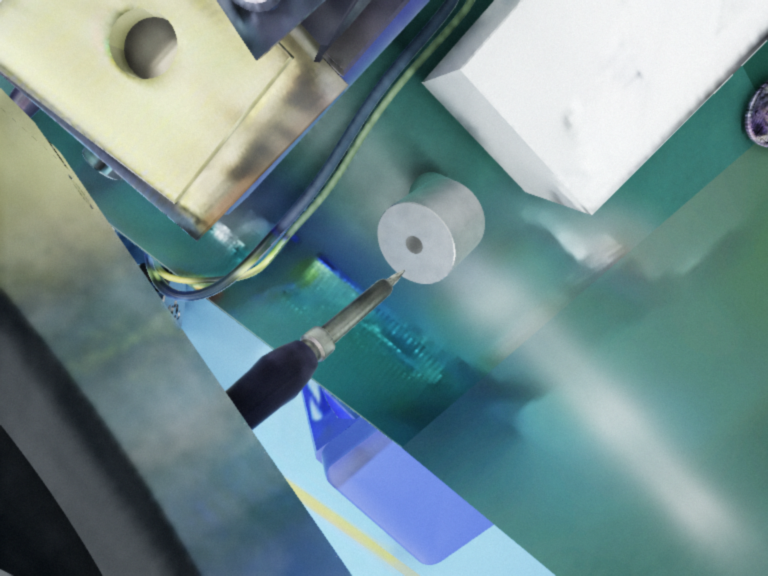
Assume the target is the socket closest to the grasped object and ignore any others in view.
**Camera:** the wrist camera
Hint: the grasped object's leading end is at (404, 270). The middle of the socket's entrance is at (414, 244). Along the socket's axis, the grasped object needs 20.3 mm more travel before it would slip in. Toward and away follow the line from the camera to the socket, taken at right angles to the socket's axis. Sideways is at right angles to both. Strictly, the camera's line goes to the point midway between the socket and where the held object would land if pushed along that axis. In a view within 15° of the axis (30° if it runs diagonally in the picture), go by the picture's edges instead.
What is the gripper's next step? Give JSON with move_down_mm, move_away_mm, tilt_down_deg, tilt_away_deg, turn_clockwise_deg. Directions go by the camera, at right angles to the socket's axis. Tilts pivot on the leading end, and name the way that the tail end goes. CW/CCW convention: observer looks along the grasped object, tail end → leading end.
{"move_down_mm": -6.5, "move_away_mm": 2.4, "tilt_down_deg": 0, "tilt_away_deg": -2, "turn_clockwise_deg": 0}
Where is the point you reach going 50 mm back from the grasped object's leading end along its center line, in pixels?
(337, 326)
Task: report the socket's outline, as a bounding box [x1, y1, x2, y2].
[405, 235, 422, 253]
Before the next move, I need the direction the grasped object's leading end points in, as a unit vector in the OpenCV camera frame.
[0.57, -0.48, 0.67]
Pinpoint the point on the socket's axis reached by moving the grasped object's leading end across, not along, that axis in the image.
(392, 262)
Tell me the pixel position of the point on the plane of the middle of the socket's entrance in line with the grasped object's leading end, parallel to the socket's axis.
(425, 252)
